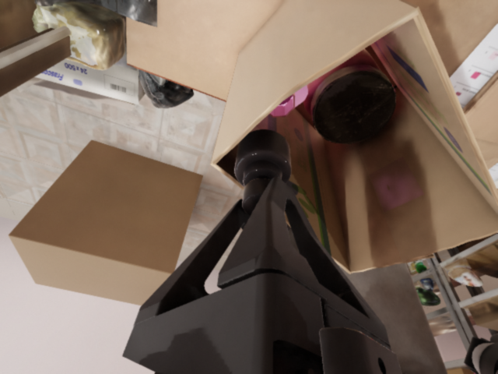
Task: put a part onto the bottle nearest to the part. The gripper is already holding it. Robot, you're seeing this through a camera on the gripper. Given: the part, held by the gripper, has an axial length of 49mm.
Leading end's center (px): [263, 151]
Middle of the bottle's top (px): [278, 103]
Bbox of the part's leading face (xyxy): [237, 129, 289, 171]
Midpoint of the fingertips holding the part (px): [264, 194]
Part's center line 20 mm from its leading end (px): [262, 171]
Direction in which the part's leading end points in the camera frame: [0.06, -0.71, 0.70]
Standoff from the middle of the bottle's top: 72.6 mm
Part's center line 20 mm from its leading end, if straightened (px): [262, 171]
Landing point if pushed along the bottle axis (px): [267, 100]

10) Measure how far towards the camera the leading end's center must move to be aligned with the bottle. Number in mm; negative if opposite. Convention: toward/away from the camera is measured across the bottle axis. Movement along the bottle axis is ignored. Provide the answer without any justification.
-2.1

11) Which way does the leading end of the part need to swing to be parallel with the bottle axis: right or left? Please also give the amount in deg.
1° right

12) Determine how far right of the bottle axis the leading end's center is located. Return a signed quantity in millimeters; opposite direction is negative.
-10.4
